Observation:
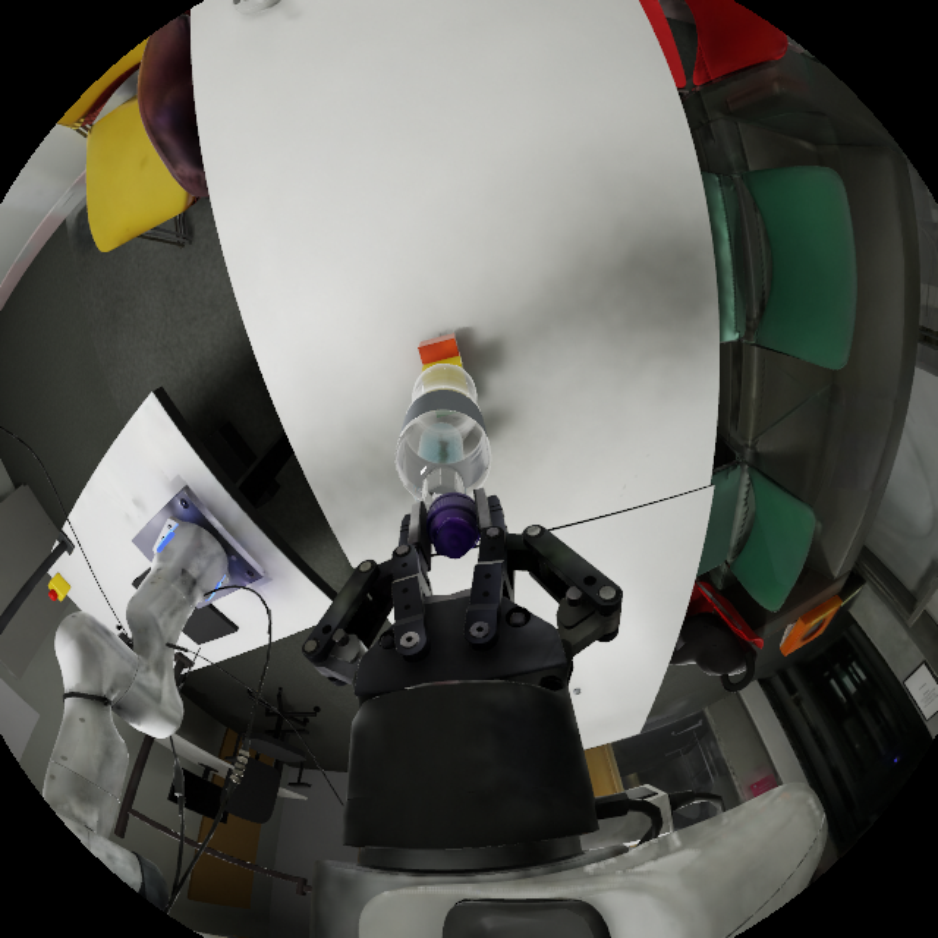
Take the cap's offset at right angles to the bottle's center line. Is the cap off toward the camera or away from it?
away
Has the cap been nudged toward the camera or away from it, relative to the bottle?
Away from it
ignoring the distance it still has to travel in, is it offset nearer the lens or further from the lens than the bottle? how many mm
further from the lens, 1.7 mm
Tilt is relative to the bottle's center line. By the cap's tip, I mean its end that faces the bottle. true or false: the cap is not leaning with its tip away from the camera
false
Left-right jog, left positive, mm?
6.9 mm
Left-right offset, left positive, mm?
-6.9 mm
